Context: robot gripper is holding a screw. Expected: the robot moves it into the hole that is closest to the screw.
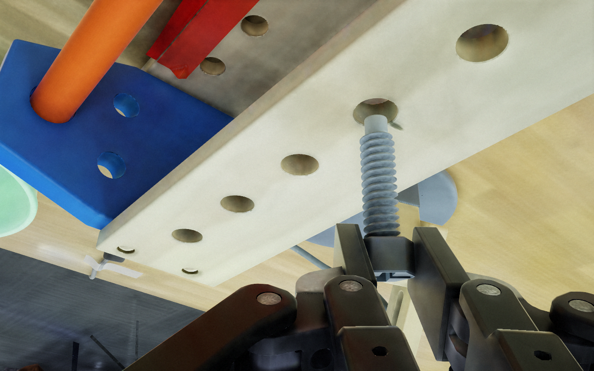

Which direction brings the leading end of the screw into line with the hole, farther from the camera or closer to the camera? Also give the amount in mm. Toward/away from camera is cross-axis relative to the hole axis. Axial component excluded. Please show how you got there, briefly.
Leading end at (375, 118), hole at (375, 113)
Gap along the axis ≈ 3.7 mm
Pushed straight in, it lands at (375, 109)
Its miss has a component of 3.5 px closer to the camera
Scale that way ≈ 1.98 px/mm
Offset = 3.5 / 1.98 = 1.8 mm
=> 1.8 mm farther
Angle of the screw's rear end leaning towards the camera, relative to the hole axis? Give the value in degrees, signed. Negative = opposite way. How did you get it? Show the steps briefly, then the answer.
If it were straight, the screw would be seen about 51° from end-on
It's seen about 65° from end-on
Its rear end leans 65 - 51 = 14° farther from the camera, so its leading end points closer to the camera
=> -14
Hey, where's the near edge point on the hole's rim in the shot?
(374, 98)
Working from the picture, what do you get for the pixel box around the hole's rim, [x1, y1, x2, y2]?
[353, 98, 397, 127]
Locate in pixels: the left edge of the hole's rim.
(353, 114)
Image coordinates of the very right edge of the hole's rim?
(398, 111)
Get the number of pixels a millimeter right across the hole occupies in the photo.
3.1
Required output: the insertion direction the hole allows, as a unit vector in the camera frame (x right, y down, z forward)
[0.03, -0.84, 0.54]
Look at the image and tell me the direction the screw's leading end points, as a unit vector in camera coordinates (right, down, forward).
[-0.01, -0.95, 0.32]
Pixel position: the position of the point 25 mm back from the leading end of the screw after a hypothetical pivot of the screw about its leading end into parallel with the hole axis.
(379, 183)
